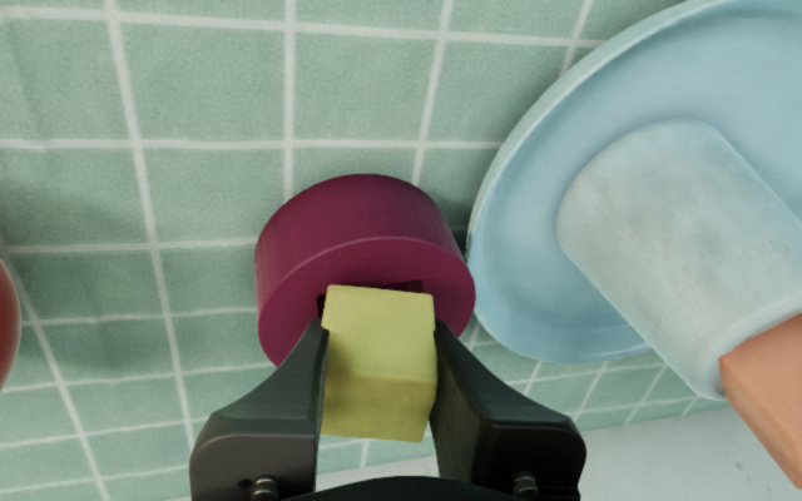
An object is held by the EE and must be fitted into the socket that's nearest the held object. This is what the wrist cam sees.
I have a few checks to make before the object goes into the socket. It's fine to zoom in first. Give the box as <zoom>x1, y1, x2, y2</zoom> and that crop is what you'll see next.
<zoom>280, 210, 510, 440</zoom>
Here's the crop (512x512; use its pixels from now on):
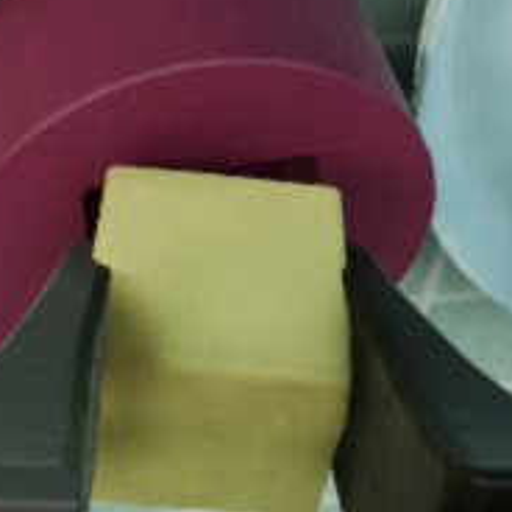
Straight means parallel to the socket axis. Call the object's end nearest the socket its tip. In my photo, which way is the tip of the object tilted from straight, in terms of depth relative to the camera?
Away from the camera
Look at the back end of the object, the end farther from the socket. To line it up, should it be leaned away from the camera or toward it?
Away
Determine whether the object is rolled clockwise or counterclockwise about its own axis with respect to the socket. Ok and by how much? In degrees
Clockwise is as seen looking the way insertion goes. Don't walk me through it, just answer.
Clockwise, 5 deg
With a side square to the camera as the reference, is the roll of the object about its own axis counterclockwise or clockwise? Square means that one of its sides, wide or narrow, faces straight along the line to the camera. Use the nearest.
Clockwise
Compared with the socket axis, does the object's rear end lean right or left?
Left
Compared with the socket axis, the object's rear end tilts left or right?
Left
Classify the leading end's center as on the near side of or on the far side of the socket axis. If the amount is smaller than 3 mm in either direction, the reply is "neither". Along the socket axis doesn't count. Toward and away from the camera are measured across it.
Near side
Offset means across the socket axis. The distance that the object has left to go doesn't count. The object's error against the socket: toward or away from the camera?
Toward
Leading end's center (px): x=215, y=255
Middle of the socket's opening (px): x=204, y=249
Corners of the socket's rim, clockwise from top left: x=80, y=188, x=319, y=151, x=309, y=301, x=98, y=338
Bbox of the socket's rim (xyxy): [80, 151, 319, 338]
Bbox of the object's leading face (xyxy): [101, 164, 342, 335]
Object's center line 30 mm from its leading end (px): x=203, y=422
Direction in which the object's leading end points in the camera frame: [0.02, -0.65, 0.76]
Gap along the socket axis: 7.5 mm
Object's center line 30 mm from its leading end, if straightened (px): x=260, y=421
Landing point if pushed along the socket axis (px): x=206, y=219
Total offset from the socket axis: 7.0 mm
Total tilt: 15 deg
